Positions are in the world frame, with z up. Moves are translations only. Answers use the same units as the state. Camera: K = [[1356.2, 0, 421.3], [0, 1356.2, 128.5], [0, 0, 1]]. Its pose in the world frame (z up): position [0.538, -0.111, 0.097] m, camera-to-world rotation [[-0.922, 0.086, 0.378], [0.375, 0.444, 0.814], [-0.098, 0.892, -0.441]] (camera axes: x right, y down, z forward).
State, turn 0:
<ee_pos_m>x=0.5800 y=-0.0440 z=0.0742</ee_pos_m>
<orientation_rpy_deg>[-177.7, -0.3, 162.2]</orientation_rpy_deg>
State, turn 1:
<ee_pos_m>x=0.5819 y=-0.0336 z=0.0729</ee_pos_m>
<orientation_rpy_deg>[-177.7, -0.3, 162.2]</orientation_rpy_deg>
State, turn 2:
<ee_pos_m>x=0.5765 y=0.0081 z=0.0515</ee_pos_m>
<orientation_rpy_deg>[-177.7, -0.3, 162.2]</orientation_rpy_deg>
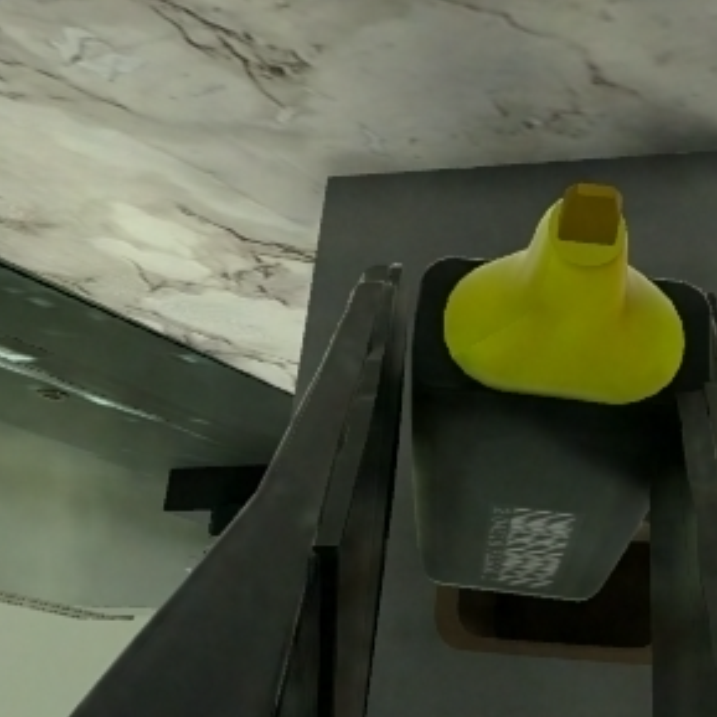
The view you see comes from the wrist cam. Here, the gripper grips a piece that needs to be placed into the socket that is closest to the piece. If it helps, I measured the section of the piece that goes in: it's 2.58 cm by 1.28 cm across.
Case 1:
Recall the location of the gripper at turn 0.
x=0.5800 y=-0.0440 z=0.0742
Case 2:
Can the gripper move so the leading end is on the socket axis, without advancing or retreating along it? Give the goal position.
x=0.5725 y=0.0081 z=0.0535
